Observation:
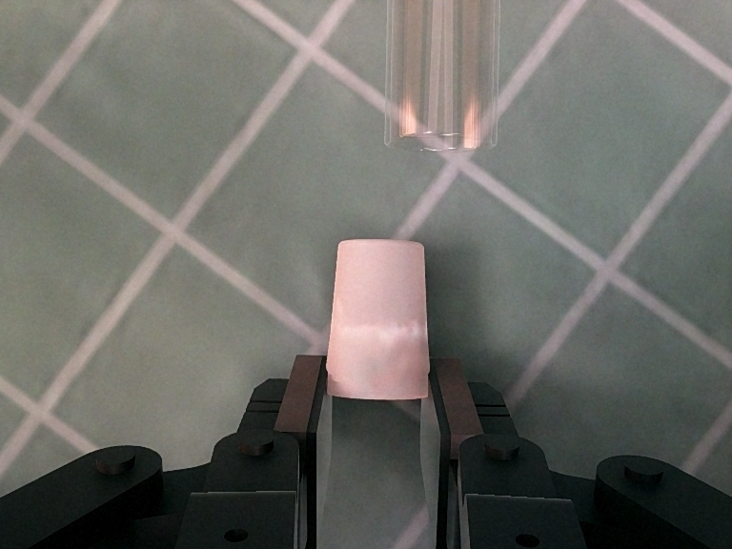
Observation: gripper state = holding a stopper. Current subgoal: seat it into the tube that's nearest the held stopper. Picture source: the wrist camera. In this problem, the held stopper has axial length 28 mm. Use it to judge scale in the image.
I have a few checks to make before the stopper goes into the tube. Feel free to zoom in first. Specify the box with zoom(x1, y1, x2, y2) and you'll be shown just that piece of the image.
zoom(220, 70, 640, 490)
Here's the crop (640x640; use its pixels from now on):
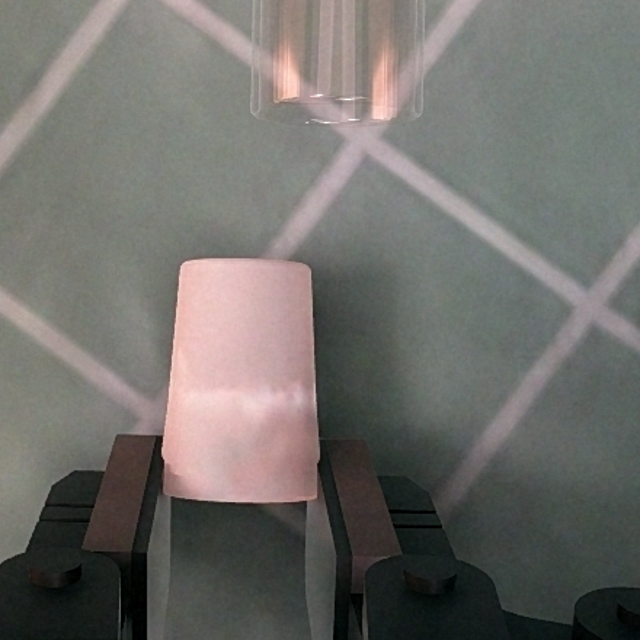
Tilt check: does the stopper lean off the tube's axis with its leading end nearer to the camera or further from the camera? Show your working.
If it were straight, the stopper would be seen about 89° from end-on
It's seen about 85° from end-on
Its rear end leans 89 - 85 = 4° nearer to the camera, so its leading end points further from the camera
Answer: further
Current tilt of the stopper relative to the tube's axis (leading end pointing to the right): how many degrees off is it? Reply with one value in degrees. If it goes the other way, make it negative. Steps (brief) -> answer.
Leading end at (245, 263)
20 mm back along its center line: (241, 428)
If it were straight, that would be at (242, 427)
The difference has a component of 0.5 px to the left
At about 8.23 px/mm, that's 0.5 / 8.23 = 0.1 mm
Its rear end leans asin(0.1 / 20) = 0° that way
Answer: 0
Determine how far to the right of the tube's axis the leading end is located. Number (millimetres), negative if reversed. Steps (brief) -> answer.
Leading end at (245, 263), tube at (335, 115)
Gap along the axis ≈ 17.3 mm
Pushed straight in, it lands at (248, 121)
Its miss has a component of 87.0 px to the left
Scale that way ≈ 8.44 px/mm
Offset = 87.0 / 8.44 = 10.3 mm
Answer: -10.3
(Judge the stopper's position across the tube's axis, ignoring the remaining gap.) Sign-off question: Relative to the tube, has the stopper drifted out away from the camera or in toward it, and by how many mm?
Out away from the camera, 6.6 mm
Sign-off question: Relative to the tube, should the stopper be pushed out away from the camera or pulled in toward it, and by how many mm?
In toward the camera, 6.6 mm
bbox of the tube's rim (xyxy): [257, 103, 414, 125]
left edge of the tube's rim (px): (257, 114)
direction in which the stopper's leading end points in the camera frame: [0.03, -1.00, 0.05]
